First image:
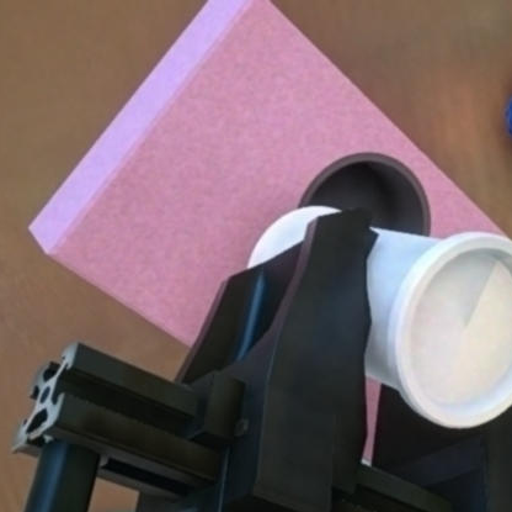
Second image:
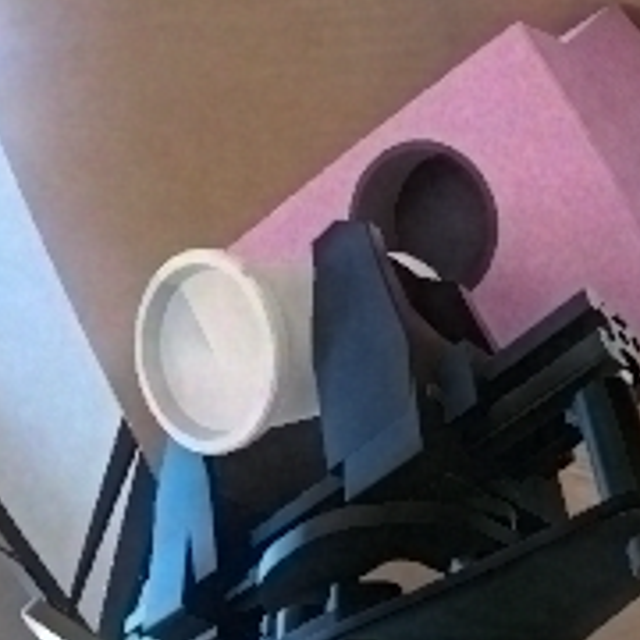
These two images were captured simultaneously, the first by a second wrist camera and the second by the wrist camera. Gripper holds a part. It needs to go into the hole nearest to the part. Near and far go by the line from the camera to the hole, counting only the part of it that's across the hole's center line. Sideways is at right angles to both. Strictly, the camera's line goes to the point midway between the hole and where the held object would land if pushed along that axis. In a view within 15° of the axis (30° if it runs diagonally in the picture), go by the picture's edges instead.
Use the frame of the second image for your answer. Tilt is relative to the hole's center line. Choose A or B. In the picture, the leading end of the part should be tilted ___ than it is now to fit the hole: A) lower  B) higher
B

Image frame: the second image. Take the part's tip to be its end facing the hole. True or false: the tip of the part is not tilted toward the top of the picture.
True

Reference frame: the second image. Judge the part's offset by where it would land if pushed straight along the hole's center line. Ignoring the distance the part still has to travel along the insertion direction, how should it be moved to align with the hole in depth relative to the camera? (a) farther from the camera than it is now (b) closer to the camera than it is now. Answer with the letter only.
b

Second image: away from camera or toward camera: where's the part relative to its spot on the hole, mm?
away from camera, 4.0 mm

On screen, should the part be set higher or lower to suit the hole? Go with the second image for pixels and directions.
higher

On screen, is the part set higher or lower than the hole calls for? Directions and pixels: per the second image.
lower
